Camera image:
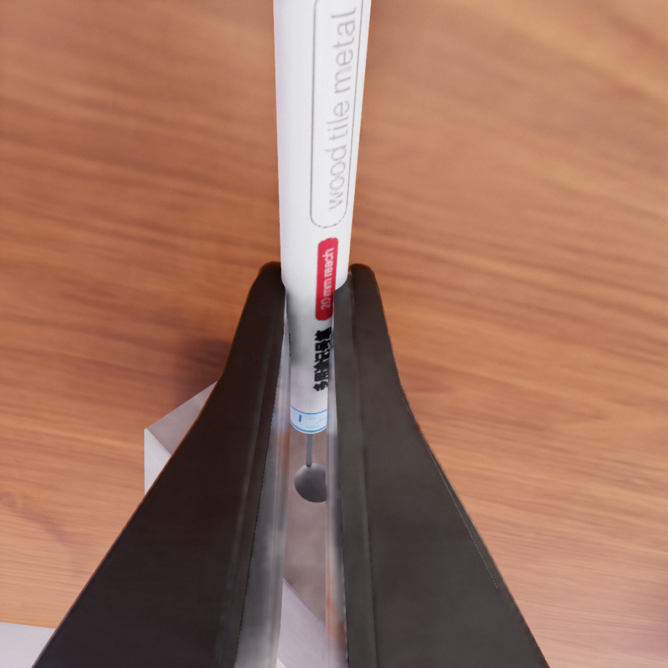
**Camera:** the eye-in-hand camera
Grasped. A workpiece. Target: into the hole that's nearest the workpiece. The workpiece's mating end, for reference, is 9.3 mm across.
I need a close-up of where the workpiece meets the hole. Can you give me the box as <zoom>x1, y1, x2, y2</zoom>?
<zoom>200, 370, 390, 560</zoom>
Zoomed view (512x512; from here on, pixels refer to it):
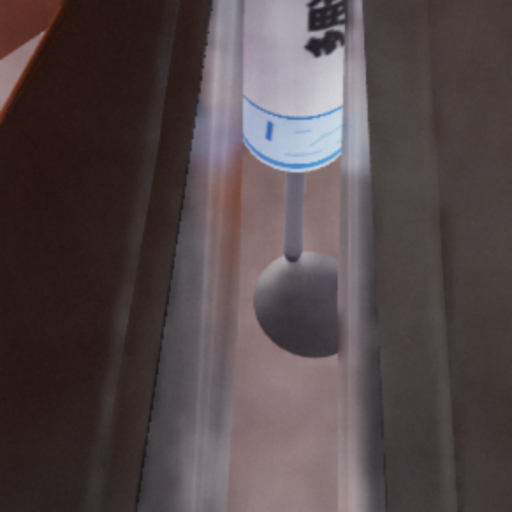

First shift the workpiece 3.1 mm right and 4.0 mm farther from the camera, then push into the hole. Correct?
No. Swing the workpiece's rear end 8.6° right and 3.8° farther from the camera, pivoting on its leading end. Then make that move, and push it straight in.

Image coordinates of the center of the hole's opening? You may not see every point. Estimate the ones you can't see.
(310, 303)

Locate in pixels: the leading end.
(293, 258)

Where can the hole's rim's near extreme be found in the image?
(291, 353)

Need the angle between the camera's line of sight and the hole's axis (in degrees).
28.1°

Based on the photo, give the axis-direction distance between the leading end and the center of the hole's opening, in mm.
14.1 mm

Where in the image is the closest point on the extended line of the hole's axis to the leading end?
(339, 234)

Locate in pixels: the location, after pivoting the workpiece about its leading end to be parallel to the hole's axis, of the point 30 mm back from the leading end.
(361, 78)

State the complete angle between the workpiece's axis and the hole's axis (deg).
9.4°
